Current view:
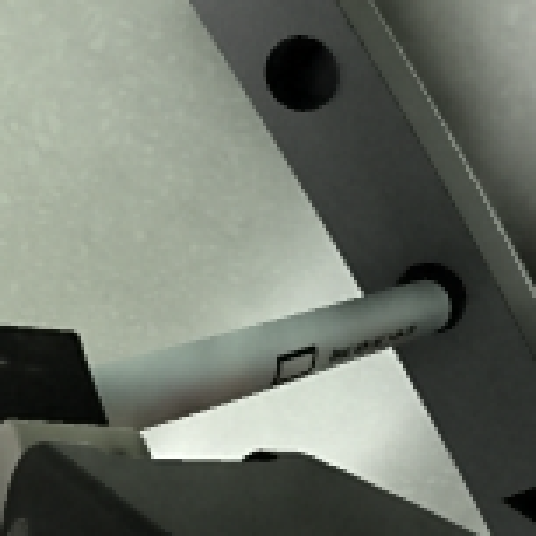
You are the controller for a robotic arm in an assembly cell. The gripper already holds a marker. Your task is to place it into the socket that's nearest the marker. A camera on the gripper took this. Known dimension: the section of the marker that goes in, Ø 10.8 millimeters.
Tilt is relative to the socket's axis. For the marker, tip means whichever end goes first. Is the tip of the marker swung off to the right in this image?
Yes.
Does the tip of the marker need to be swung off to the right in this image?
No.
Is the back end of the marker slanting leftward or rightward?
It slants leftward.
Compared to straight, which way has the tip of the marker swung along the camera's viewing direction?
Away from the camera
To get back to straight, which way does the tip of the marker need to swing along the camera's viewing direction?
Toward the camera
